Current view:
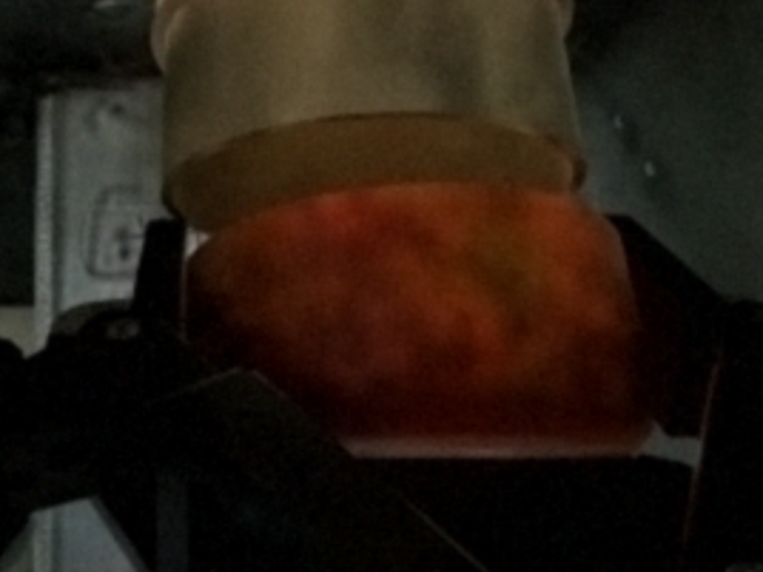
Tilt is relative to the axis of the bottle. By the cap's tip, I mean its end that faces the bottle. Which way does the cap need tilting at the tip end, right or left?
Right

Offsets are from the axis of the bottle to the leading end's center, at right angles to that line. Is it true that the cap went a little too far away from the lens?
Yes

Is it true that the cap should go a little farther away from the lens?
No

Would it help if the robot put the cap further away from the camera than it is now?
No

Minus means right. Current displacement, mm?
-3.6 mm

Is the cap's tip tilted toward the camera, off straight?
No.

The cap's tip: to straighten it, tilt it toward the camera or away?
Toward, by 5°.
